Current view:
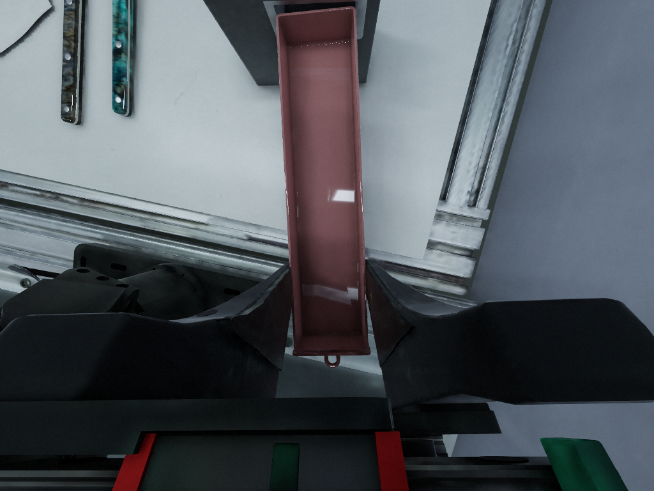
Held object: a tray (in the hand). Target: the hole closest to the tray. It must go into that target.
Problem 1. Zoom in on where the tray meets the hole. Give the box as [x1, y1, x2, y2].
[100, 0, 500, 400]
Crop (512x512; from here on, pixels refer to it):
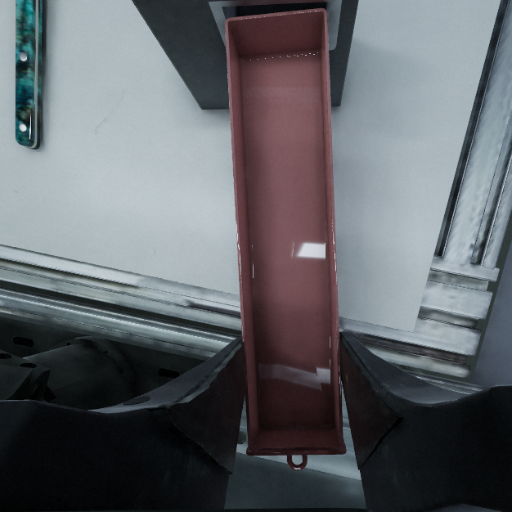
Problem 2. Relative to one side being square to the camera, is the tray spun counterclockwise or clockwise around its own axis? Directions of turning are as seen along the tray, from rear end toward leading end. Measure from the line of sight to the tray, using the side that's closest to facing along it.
Counterclockwise
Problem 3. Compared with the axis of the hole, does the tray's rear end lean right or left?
Right
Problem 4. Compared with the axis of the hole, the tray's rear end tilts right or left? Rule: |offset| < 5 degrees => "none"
none
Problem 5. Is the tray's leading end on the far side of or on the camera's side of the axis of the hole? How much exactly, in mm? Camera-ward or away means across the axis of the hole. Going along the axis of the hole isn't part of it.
0 mm
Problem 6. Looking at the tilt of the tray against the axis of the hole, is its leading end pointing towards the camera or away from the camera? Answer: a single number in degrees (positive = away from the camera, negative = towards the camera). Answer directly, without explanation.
4
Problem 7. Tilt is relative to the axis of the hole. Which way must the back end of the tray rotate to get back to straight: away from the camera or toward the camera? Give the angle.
Away from the camera, 4°
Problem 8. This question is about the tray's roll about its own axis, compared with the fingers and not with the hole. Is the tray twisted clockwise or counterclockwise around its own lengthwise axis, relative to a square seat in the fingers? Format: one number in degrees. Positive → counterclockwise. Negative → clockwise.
1
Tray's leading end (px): [277, 34]
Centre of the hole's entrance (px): [278, 28]
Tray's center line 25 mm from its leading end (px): [280, 88]
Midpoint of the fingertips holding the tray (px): [291, 330]
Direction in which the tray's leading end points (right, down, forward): [-0.05, -1.00, -0.05]
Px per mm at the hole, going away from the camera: 1.8
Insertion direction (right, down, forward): [0.02, -0.99, -0.12]
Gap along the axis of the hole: 3 mm
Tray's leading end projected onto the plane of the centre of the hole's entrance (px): [277, 28]
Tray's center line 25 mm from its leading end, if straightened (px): [277, 90]
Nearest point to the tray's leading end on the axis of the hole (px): [278, 34]
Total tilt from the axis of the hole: 5 degrees
